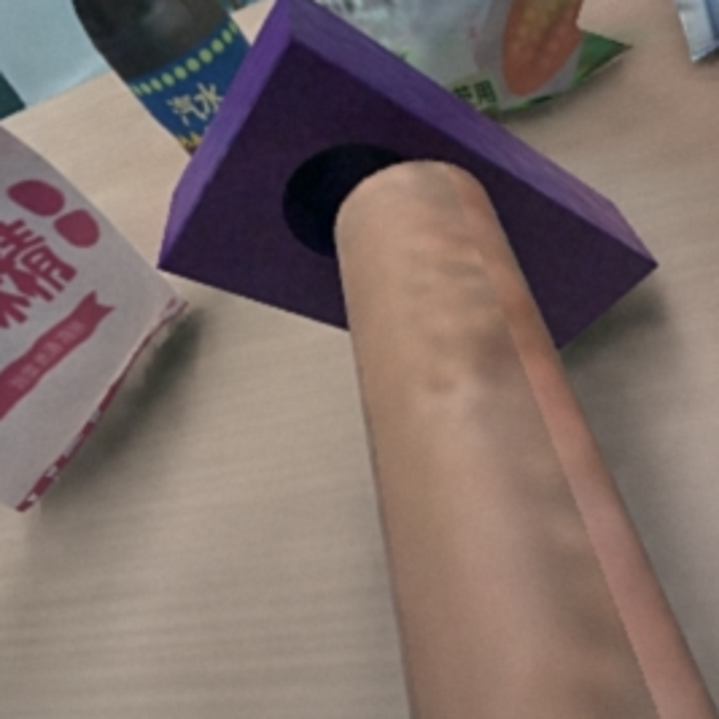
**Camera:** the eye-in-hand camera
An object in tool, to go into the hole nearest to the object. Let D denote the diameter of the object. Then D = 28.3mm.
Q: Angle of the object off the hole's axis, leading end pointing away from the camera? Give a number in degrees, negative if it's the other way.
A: -4

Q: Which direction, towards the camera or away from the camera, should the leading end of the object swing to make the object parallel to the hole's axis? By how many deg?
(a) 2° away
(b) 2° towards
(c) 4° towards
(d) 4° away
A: d

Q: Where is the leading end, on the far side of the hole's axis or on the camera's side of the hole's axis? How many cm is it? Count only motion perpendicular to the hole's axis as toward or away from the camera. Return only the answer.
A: 0.68 cm to the camera's side

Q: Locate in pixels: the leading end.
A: (413, 222)

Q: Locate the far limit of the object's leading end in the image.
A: (422, 273)

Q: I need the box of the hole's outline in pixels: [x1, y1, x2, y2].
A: [282, 143, 425, 259]

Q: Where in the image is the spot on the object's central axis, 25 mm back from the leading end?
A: (445, 331)

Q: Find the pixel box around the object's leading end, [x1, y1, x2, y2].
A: [334, 157, 488, 275]

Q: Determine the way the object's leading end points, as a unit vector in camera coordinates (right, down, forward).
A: [-0.23, -0.73, 0.64]

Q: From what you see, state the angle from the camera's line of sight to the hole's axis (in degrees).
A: 36

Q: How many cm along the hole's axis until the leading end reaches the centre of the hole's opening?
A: 1.78 cm

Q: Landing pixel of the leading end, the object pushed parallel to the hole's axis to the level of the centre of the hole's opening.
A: (397, 169)

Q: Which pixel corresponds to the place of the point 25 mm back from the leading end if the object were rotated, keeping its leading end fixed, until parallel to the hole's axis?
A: (442, 324)
